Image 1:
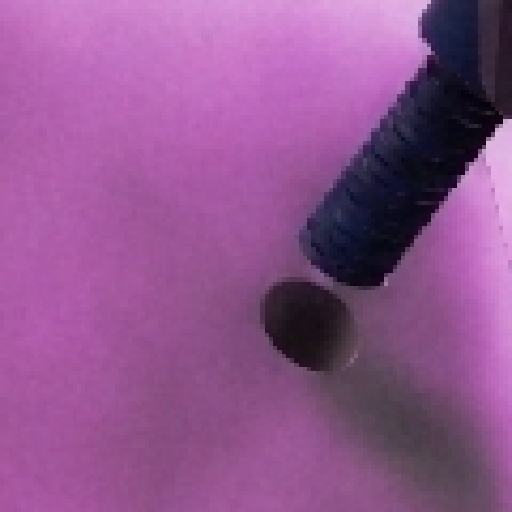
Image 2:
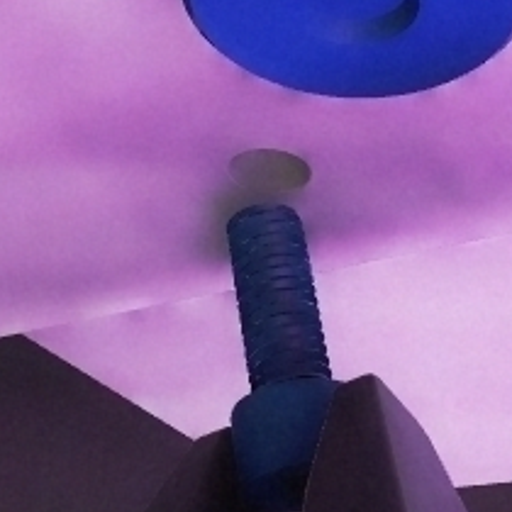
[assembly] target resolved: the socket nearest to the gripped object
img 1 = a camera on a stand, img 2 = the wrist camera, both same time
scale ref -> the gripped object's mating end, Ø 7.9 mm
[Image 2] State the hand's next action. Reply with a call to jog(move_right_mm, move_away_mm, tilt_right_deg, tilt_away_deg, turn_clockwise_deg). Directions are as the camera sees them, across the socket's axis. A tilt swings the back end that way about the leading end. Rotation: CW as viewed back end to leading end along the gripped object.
jog(0.1, 1.7, -13, 3, 0)

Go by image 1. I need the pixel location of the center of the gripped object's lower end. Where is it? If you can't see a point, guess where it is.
(341, 256)

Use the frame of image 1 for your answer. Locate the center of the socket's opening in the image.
(312, 324)

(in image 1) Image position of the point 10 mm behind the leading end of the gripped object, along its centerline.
(412, 161)

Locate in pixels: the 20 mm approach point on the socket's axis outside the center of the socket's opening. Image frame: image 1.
(445, 166)

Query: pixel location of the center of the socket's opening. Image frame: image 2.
(268, 172)

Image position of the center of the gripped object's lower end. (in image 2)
(263, 223)

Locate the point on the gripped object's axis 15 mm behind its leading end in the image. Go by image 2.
(286, 357)

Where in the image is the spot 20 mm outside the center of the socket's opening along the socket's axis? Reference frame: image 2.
(253, 346)

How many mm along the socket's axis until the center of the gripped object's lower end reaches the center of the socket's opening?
7.2 mm

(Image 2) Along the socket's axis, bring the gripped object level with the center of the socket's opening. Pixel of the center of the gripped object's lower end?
(269, 164)

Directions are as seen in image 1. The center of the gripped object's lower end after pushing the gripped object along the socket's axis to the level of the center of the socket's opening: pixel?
(295, 311)

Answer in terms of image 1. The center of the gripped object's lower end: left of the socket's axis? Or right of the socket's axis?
left

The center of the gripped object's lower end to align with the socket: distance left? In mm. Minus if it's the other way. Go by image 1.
-1.7
